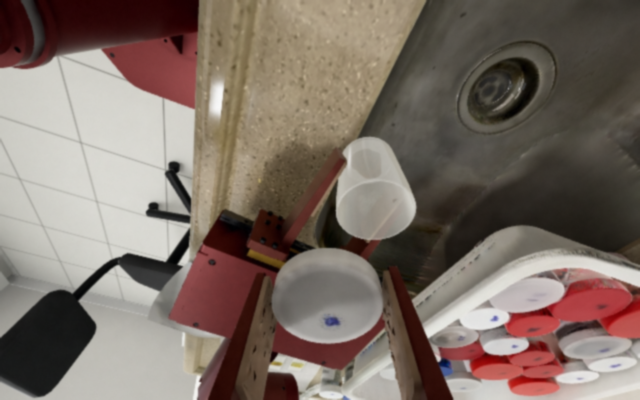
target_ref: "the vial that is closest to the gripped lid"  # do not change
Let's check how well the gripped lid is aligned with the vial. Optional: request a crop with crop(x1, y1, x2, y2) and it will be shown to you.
crop(190, 150, 420, 380)
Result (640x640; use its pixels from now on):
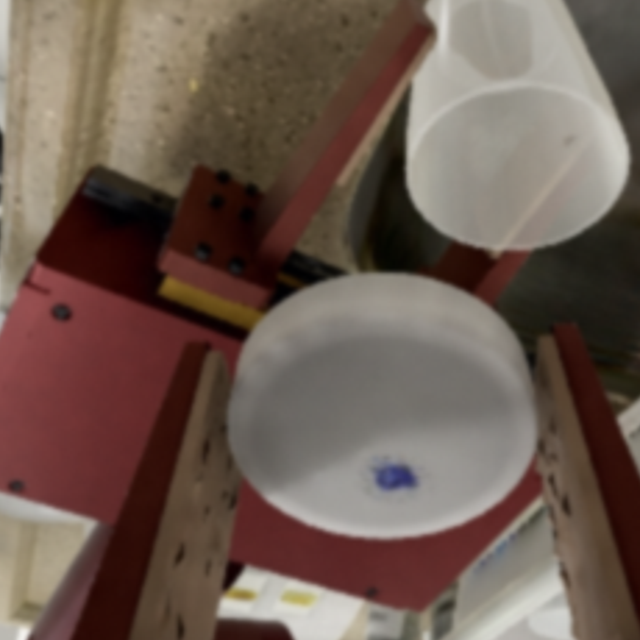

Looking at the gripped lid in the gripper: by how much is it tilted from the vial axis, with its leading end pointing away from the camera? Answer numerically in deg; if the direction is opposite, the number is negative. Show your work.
Leading end at (381, 389)
10 mm back along its center line: (382, 445)
If it were straight, that would be at (378, 455)
The difference has a component of 8.0 px towards the camera
At about 3.81 px/mm, that's 8.0 / 3.81 = 2.1 mm
Its rear end leans asin(2.1 / 10) = 12° that way, so its leading end points away from the camera
Final answer: 12

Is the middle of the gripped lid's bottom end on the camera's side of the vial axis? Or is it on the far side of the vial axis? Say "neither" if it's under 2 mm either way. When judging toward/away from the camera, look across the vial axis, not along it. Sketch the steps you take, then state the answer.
Leading end at (381, 389), vial at (515, 175)
Gap along the axis ≈ 37.7 mm
Pushed straight on, it lands at (392, 213)
Its miss has a component of 34.0 px away from the camera
Scale that way ≈ 3.96 px/mm
Offset = 34.0 / 3.96 = 8.6 mm
Final answer: Far side
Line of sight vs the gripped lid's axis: 46°
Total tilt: 13°
